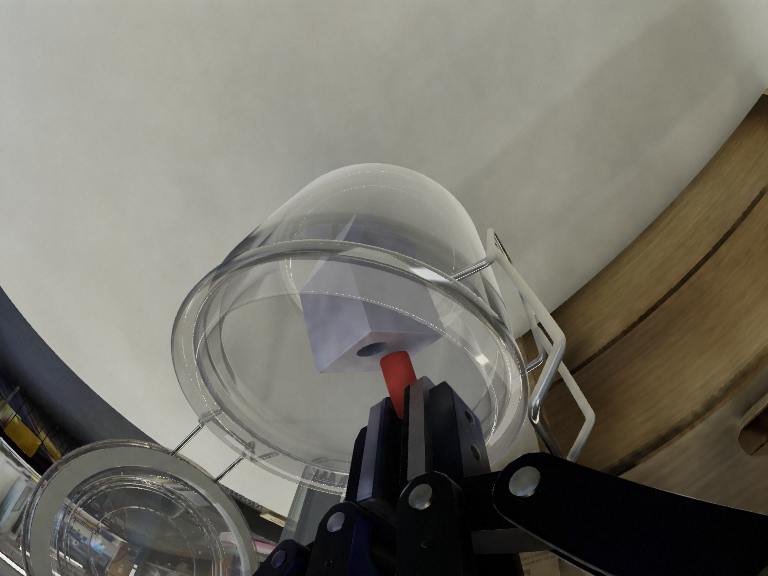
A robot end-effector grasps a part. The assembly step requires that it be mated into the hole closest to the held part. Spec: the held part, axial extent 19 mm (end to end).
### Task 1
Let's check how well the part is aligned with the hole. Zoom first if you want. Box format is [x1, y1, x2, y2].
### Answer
[340, 330, 460, 450]
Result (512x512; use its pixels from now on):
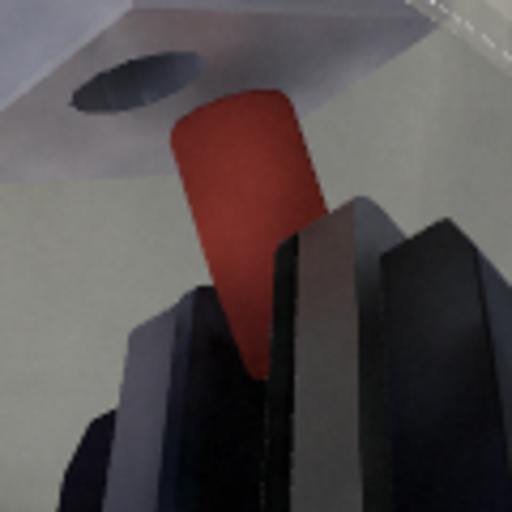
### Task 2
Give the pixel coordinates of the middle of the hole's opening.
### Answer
(138, 83)
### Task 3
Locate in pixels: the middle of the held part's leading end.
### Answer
(227, 112)
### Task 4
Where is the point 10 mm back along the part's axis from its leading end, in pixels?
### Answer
(270, 239)
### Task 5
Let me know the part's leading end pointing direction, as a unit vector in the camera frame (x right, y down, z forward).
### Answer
[-0.30, -0.83, 0.48]
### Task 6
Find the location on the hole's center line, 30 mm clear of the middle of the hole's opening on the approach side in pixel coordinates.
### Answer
(272, 494)
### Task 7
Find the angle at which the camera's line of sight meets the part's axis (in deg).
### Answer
73 deg
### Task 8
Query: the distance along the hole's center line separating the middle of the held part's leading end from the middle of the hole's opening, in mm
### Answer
2.5 mm
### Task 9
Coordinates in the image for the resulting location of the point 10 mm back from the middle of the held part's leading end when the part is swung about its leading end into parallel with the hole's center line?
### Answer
(270, 239)
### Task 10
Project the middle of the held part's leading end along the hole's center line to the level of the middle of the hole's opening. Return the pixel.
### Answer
(216, 81)
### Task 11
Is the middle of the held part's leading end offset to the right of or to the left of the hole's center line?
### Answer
Right
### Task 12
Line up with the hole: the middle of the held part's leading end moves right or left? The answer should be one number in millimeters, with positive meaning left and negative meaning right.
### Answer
5.4
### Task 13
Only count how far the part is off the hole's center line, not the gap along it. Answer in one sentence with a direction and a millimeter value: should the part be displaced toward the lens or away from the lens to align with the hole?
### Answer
It should be displaced 4.9 mm toward the lens.
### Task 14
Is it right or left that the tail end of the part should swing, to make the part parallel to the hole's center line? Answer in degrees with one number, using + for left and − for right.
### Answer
0
